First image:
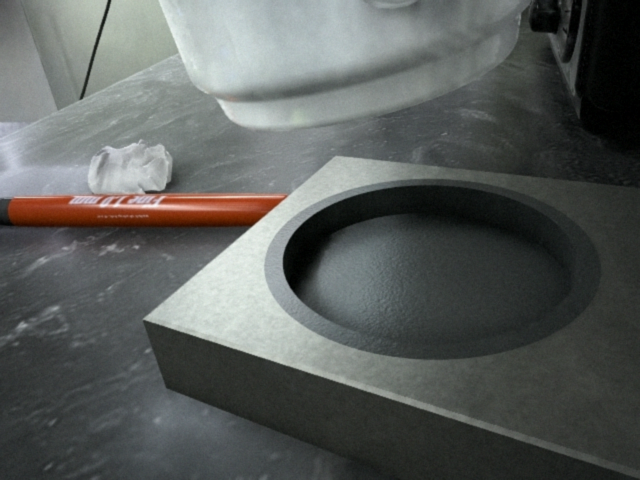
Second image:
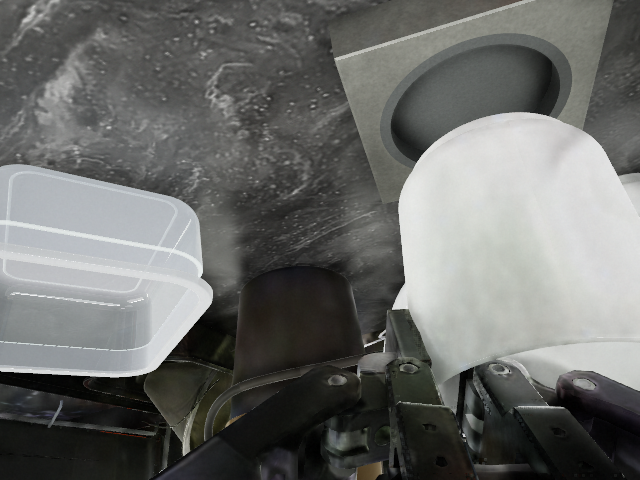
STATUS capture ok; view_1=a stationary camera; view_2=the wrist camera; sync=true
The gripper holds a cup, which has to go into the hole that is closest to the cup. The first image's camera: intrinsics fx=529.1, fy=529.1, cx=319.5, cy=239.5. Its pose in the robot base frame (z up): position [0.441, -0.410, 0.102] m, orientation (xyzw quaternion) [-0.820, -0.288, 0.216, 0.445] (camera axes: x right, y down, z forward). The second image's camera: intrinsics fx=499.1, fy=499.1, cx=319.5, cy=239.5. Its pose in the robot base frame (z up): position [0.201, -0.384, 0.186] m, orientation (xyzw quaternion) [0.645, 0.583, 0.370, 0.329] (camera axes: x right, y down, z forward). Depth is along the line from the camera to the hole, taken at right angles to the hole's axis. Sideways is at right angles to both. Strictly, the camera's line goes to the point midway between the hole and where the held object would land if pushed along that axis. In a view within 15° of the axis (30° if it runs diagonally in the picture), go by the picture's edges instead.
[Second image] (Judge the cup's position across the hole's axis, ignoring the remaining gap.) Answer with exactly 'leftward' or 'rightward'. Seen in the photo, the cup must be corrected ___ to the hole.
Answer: rightward
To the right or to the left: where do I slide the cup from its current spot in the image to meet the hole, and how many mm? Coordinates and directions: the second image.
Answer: To the right, 0.7 mm
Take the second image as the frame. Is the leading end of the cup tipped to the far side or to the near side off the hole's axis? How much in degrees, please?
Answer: Far side, 9°
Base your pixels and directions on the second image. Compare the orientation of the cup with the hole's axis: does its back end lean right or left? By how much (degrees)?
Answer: Left, 2°
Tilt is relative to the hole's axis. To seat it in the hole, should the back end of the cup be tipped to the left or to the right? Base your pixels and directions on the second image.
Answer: right
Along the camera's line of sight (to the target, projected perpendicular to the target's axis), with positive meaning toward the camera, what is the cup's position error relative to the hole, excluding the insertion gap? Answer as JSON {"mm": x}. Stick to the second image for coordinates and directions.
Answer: {"mm": 13.2}
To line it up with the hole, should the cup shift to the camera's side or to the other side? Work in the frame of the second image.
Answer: the other side
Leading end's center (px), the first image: [365, 76]
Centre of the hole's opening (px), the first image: [422, 246]
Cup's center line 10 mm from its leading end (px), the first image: [355, 32]
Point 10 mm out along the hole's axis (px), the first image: [422, 214]
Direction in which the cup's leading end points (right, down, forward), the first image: [0.26, 0.84, 0.48]
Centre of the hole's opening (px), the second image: [472, 114]
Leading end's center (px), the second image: [493, 178]
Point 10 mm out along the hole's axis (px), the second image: [478, 130]
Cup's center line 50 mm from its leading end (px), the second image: [523, 285]
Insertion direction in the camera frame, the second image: [-0.09, -0.85, 0.51]
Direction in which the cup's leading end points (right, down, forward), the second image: [0.01, -0.79, 0.62]
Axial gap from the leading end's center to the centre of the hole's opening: 46.1 mm
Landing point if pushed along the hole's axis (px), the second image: [465, 96]
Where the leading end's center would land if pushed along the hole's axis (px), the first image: [374, 243]
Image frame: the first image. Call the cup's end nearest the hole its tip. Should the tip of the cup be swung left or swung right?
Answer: It should be swung left.
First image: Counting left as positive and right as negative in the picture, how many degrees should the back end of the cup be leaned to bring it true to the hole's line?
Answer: -9°
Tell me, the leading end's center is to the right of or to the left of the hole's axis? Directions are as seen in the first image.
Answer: Left
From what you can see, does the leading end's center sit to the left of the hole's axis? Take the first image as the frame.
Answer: Yes
